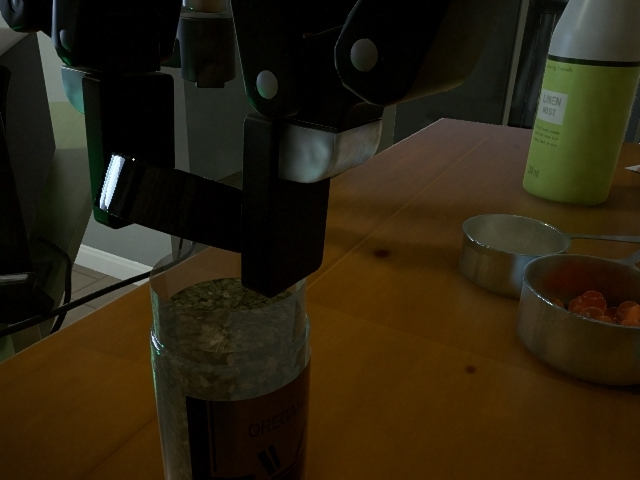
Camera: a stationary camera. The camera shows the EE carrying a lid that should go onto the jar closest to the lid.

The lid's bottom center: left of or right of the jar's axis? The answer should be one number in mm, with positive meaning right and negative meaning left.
-8.4
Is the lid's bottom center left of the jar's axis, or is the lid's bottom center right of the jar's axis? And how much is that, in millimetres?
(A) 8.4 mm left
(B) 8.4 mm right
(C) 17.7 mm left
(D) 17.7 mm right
A
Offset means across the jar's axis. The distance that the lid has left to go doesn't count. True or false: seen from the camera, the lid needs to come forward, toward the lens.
False
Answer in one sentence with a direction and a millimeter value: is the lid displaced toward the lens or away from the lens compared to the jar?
It is displaced 2.9 mm toward the lens.
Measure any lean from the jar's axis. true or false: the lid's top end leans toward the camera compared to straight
false
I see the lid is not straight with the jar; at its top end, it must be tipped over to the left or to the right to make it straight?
It must be tipped to the left.
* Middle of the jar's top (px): (231, 310)
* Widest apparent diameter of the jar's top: 144 px
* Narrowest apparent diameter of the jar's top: 75 px
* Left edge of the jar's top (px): (158, 316)
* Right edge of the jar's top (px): (300, 305)
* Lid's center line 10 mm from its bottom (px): (204, 191)
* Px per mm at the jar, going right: 3.8
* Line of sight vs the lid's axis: 85°
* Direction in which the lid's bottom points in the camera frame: [-0.29, 0.96, 0.03]
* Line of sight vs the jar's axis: 58°
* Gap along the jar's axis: 24.4 mm
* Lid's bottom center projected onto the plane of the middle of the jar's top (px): (198, 319)
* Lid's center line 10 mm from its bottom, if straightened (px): (190, 191)
